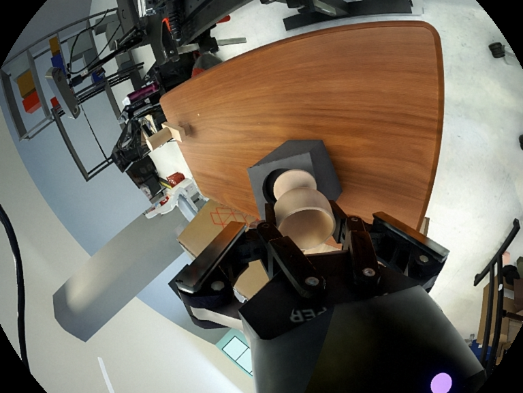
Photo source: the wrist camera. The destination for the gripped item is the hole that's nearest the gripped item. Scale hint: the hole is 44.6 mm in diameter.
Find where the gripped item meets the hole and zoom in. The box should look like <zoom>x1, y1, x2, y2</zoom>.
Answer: <zoom>230, 130, 340, 240</zoom>
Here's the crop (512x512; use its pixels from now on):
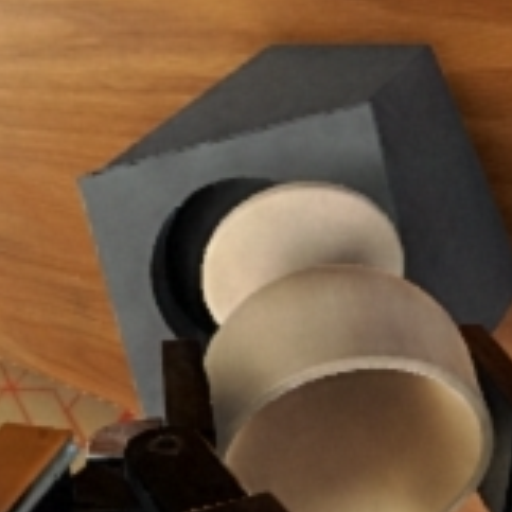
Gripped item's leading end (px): [301, 266]
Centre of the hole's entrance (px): [247, 275]
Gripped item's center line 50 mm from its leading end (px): [345, 437]
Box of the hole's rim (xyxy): [150, 177, 346, 369]
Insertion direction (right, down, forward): [0.18, -0.22, 0.96]
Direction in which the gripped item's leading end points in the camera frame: [-0.02, -0.59, 0.80]
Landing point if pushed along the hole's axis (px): [303, 252]
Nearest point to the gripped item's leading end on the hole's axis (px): [241, 291]
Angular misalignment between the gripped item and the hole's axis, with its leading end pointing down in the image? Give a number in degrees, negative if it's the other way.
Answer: -23
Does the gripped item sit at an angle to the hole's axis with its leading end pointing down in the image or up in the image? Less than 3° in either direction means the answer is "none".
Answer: Up
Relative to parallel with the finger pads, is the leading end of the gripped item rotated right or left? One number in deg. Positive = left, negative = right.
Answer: 0
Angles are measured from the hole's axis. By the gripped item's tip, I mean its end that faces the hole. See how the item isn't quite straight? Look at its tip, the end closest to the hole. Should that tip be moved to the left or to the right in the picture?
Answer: Right
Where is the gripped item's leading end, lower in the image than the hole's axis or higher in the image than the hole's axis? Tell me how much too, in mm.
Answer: Higher, 6 mm
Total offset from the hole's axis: 14 mm
